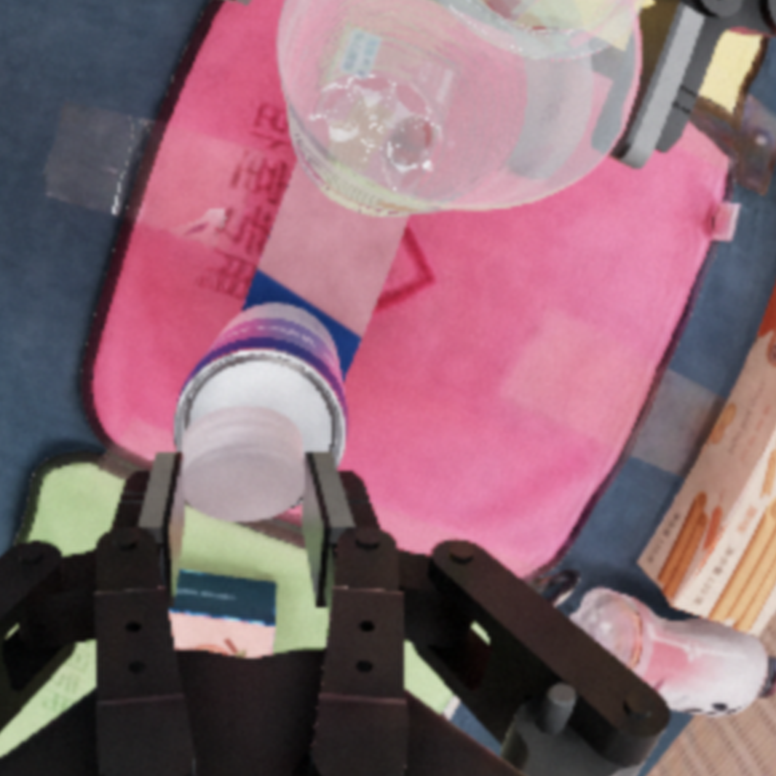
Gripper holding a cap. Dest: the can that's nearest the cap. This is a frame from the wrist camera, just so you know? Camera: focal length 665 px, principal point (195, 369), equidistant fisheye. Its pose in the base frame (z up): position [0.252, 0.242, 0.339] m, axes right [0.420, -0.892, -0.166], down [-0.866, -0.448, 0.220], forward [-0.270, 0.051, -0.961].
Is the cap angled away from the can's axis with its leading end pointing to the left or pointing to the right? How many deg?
left, 14.2 degrees
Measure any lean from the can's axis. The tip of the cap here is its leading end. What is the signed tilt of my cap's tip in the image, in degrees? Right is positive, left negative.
-14.2°
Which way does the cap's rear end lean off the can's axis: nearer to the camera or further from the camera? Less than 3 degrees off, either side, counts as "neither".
further
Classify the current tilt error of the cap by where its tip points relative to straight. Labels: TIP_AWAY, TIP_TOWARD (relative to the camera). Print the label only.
TIP_TOWARD
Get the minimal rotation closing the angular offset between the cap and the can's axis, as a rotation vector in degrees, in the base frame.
[-21, 26, 0]
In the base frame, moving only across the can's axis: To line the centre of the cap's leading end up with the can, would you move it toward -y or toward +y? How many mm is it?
-y, 4.0 mm
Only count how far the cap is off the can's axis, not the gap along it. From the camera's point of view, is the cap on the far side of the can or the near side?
The near side
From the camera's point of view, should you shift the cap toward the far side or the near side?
The far side
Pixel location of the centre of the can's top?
(259, 432)
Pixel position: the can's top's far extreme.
(241, 497)
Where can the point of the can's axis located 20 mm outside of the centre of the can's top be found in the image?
(253, 455)
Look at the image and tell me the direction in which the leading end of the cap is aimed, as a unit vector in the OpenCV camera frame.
[0.01, -0.70, 0.71]
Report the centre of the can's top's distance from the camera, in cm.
19.7 cm
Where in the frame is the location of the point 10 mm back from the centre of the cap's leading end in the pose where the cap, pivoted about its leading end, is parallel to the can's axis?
(238, 458)
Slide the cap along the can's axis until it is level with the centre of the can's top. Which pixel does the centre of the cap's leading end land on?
(247, 425)
